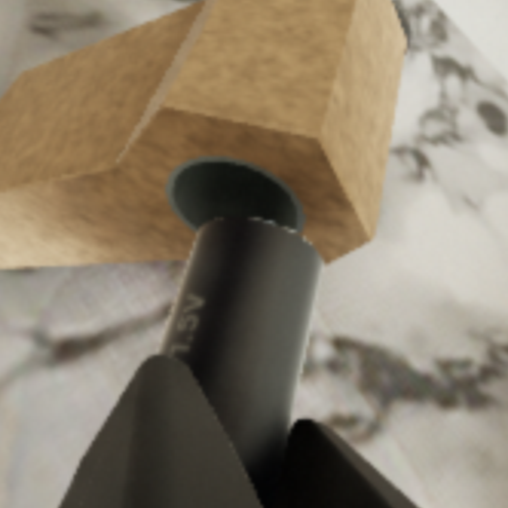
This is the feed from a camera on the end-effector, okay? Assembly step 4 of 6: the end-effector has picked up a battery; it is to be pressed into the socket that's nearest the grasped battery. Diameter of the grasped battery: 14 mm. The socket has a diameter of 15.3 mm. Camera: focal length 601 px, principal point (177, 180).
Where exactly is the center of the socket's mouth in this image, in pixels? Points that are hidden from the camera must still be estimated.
(233, 207)

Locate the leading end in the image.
(259, 248)

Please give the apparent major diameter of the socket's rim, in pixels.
130 px

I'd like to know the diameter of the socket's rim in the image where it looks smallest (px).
79 px

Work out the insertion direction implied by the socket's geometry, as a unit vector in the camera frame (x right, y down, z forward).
[0.33, -0.72, 0.61]

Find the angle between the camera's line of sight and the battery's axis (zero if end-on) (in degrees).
63°

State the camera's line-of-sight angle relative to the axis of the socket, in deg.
53°

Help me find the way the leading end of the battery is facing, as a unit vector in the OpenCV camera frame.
[0.31, -0.81, 0.50]

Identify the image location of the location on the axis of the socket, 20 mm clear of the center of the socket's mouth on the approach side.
(178, 359)

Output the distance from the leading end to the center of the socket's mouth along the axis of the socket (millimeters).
6 mm

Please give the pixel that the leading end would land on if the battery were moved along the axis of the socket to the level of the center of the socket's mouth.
(271, 209)

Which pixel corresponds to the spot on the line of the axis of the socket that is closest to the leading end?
(219, 244)

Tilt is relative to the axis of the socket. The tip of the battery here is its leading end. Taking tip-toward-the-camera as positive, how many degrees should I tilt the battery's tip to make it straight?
-8 degrees

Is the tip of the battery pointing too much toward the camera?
Yes

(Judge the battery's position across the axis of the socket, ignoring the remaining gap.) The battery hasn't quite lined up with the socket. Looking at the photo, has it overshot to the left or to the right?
It has overshot to the right.

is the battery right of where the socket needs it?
yes

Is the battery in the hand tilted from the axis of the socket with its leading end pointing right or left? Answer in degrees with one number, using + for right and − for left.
-2

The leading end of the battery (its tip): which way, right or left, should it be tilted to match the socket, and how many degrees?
Right, 2°

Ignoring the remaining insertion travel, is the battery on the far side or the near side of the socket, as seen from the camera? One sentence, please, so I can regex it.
It is on the near side.

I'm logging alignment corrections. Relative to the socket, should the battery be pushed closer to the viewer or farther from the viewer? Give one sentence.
It should be pushed farther from the viewer.
